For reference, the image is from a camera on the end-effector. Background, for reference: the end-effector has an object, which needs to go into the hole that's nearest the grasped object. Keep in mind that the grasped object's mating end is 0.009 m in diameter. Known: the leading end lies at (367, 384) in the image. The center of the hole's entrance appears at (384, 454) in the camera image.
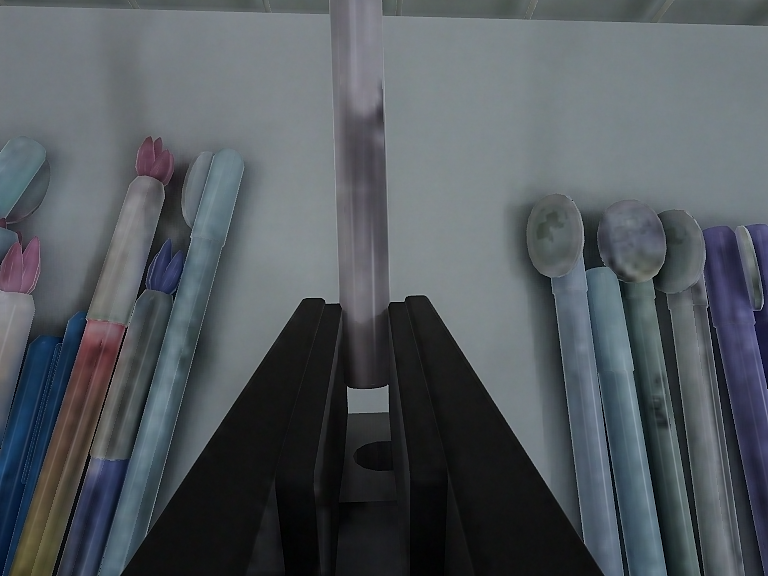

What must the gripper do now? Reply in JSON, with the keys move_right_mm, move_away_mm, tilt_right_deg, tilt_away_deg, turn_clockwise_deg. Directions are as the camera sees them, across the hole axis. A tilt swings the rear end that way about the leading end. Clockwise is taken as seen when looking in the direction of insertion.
{"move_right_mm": 2.5, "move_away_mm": -4.7, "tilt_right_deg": 0, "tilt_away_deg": -6, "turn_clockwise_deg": 0}
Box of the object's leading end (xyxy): [342, 379, 392, 390]
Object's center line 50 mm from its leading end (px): (358, 100)
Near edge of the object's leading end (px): (367, 390)
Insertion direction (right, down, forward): [0.03, 1.00, 0.07]
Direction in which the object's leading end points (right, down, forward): [0.03, 1.00, -0.04]
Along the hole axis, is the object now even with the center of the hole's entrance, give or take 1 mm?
No
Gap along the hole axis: 10 mm
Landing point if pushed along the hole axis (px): (369, 442)
